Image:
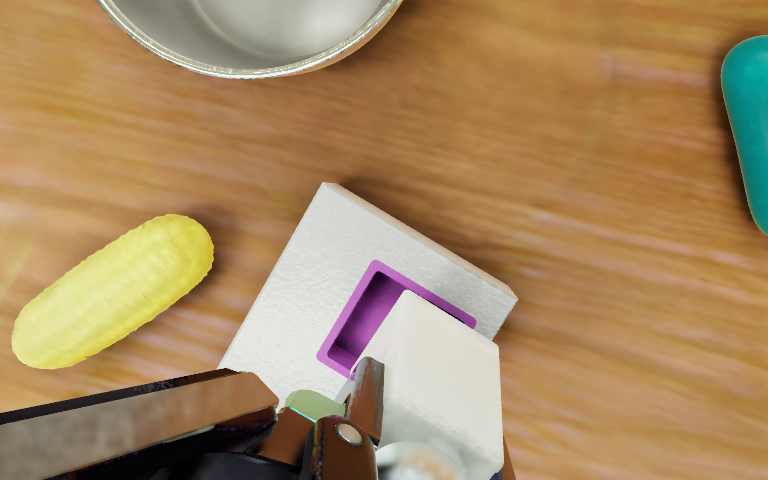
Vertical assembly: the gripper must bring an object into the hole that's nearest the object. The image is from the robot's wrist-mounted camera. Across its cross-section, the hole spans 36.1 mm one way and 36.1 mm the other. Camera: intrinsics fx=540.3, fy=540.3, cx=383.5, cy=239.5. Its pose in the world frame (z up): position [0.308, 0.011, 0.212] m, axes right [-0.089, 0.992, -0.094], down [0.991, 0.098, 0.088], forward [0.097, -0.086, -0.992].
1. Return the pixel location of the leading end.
(423, 358)

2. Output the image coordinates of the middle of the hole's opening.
(394, 339)

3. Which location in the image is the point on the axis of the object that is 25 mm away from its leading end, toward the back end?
(419, 400)

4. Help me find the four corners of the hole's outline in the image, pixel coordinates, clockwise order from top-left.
(376, 269), (466, 323), (412, 408), (325, 355)

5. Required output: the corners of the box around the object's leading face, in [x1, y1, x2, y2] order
[349, 286, 500, 426]

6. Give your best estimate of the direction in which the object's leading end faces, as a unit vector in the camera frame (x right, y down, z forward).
[0.11, -0.24, 0.96]

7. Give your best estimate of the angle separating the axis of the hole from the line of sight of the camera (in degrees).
16

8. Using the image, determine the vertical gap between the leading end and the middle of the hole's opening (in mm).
16.1

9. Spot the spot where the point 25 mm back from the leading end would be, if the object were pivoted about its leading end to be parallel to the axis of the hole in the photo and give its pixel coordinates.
(421, 386)

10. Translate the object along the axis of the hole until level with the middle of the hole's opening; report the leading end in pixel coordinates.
(424, 344)

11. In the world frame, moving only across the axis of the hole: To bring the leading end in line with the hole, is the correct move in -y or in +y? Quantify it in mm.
10.3 mm -y

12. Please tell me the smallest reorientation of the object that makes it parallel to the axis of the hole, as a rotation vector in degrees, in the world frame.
[0, -9, 0]

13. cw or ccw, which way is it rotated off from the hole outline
cw

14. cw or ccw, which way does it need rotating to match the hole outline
ccw

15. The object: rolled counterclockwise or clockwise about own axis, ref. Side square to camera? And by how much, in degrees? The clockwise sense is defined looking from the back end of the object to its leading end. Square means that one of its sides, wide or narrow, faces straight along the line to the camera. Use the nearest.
28° clockwise

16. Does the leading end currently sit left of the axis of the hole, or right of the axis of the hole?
Right

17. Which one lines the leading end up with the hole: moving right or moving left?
Left

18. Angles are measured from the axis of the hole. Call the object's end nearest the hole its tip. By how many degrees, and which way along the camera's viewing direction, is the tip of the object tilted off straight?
9° toward the camera
